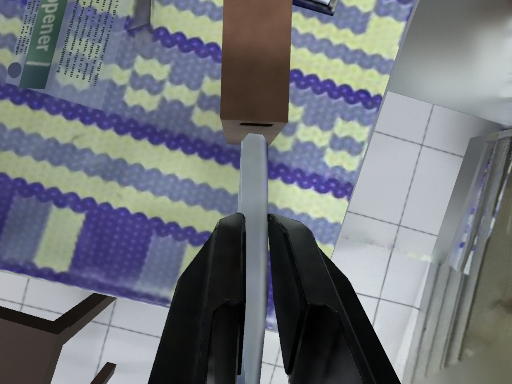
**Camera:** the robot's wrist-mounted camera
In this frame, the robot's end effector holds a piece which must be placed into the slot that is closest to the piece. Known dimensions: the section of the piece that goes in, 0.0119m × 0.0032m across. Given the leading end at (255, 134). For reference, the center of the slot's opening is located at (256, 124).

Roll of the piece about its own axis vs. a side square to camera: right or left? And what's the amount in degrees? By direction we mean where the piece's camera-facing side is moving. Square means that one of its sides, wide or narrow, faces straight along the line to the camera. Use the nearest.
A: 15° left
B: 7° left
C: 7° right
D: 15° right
D

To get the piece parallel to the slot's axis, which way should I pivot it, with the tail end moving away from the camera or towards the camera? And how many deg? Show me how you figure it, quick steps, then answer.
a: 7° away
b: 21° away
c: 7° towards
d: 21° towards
Leading end at (255, 134)
50 mm back along its center line: (251, 259)
If it were straight, that would be at (251, 255)
The difference has a component of 4.1 px towards the camera
At about 0.7 px/mm, that's 4.1 / 0.7 = 5.9 mm
Its tail end leans asin(5.9 / 50) = 7° that way, so its leading end points away from the camera
So: a

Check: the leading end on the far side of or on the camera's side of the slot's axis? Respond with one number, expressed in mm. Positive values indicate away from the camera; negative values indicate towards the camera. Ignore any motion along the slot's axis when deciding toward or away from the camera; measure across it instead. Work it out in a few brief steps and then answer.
Leading end at (255, 134), slot at (256, 124)
Gap along the axis ≈ 3.1 mm
Pushed straight in, it lands at (255, 126)
Its miss has a component of 2.0 px away from the camera
Scale that way ≈ 0.59 px/mm
Offset = 2.0 / 0.59 = 3.4 mm
So: +3.4

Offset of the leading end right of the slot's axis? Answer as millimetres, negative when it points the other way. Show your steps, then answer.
Leading end at (255, 134), slot at (256, 124)
Gap along the axis ≈ 3.1 mm
Pushed straight in, it lands at (255, 126)
Its miss has a component of 1.0 px left
Scale that way ≈ 2.49 px/mm
Offset = 1.0 / 2.49 = 0.4 mm
So: -0.4

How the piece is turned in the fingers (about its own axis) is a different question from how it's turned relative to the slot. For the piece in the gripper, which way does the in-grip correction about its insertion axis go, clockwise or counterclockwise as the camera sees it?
counterclockwise

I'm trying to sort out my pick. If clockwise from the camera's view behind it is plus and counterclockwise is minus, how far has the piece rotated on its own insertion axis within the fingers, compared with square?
11°
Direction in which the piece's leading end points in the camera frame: [0.03, -1.00, 0.09]
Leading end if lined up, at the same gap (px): (256, 132)
